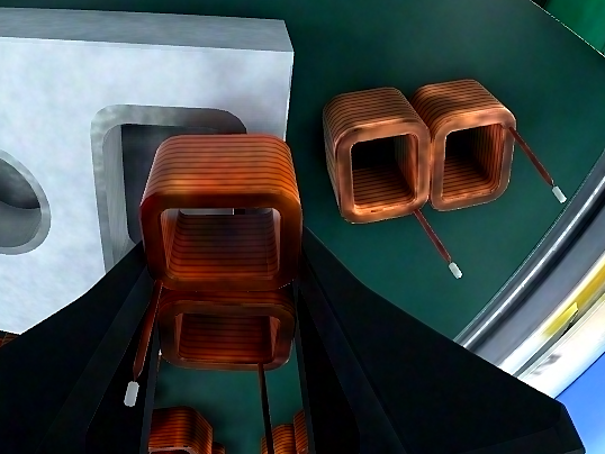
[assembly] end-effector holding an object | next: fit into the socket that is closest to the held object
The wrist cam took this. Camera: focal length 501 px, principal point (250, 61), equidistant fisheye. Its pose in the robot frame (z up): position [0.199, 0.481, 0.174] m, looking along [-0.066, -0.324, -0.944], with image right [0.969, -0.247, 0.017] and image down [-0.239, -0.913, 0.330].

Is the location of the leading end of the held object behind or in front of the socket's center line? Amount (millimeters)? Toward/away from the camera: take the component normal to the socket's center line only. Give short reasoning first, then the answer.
Leading end at (226, 231), socket at (170, 222)
Gap along the axis ≈ 5.6 mm
Pushed straight in, it lands at (227, 217)
Its miss has a component of 12.4 px toward the viewer
Scale that way ≈ 3.11 px/mm
Offset = 12.4 / 3.11 = 4.0 mm
Final answer: In front, 4.0 mm
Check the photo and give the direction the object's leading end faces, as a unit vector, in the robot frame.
[0.00, 0.00, -1.00]
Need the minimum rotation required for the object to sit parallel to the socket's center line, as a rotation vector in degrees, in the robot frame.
[0, 0, 0]
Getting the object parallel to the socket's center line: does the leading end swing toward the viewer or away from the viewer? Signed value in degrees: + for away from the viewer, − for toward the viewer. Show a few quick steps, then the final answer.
Leading end at (226, 231)
50 mm back along its center line: (221, 411)
If it were straight, that would be at (220, 412)
The difference has a component of 0.4 px toward the viewer
At about 2.92 px/mm, that's 0.4 / 2.92 = 0.1 mm
Its back end leans asin(0.1 / 50) = 0° that way
Final answer: 0
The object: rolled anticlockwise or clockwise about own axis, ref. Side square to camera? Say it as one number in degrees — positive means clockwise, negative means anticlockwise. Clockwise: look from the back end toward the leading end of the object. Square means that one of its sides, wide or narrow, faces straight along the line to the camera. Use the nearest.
-3
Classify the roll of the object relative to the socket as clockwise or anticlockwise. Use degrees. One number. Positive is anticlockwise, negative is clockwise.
3
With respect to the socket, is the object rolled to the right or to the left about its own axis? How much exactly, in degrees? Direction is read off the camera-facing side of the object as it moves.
Left, 3 degrees
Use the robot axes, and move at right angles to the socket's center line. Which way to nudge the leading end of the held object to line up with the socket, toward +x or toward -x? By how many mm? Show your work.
Move to the right ≈ -13.9 mm, along [0.92, -0.39, 0.00]
Move away from the viewer ≈ 4.0 mm, along [-0.39, -0.92, 0.00]
x: -13.9 × 0.92 + 4.0 × -0.39 = -14.3 mm
Final answer: -x, 14.3 mm
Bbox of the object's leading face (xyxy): [156, 132, 291, 306]
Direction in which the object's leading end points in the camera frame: [-0.02, -0.33, 0.94]
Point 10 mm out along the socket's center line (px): (165, 247)
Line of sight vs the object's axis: 39 degrees
